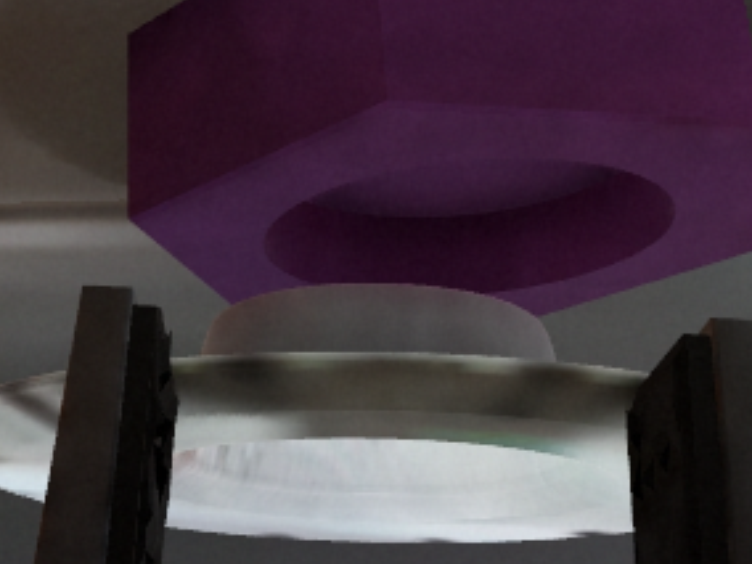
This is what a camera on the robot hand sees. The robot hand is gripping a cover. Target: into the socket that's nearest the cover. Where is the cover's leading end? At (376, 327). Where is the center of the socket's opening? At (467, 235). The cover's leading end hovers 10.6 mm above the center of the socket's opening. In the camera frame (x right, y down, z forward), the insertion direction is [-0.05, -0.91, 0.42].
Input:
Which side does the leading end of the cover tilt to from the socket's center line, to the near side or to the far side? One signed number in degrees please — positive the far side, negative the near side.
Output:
-1
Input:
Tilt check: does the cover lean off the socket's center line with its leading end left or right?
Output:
Right
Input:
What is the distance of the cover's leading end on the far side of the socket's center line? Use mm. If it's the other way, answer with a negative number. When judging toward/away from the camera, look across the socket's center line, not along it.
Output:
1
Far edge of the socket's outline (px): (467, 296)
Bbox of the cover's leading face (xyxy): [209, 278, 547, 367]
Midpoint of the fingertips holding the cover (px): (410, 359)
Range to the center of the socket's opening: 19.3 cm
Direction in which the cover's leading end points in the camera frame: [0.03, -0.91, 0.41]
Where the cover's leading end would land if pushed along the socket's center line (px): (370, 244)
